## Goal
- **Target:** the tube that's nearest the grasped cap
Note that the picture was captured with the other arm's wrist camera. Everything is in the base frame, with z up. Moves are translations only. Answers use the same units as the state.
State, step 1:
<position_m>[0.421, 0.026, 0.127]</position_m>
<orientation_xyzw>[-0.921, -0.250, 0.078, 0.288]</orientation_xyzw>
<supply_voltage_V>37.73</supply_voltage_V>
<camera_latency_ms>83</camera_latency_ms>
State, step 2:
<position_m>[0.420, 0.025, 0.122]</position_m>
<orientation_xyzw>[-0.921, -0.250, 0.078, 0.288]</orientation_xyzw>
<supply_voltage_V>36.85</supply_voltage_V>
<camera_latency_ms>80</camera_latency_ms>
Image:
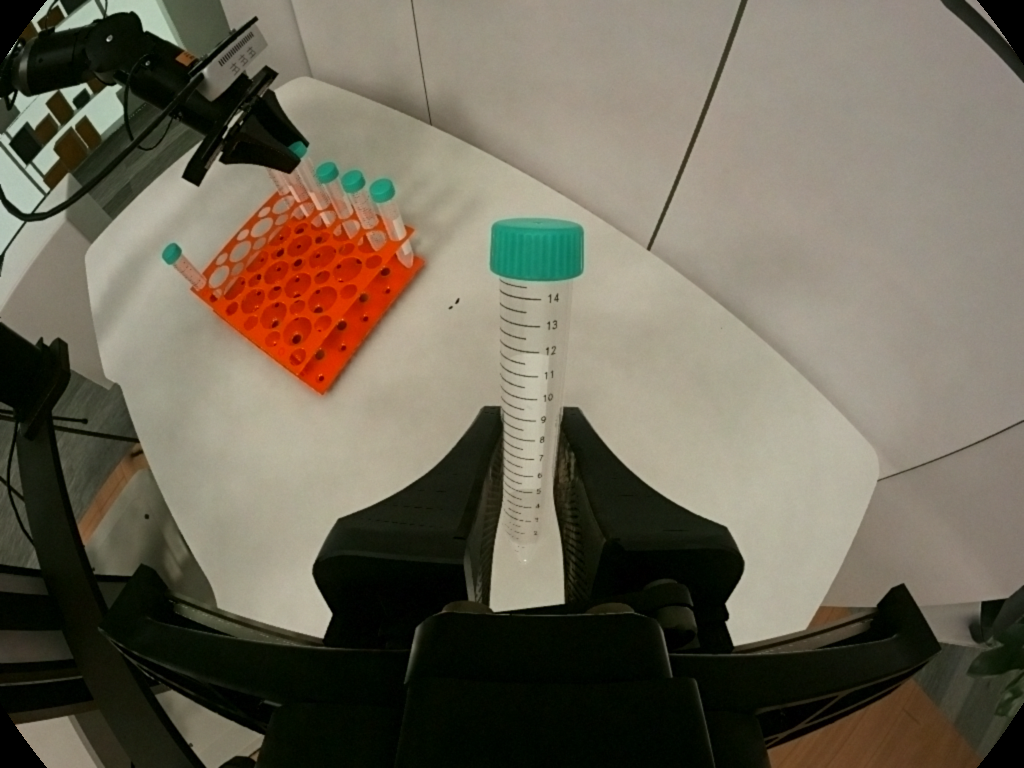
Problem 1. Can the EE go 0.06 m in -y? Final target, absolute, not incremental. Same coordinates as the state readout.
[0.420, -0.035, 0.122]
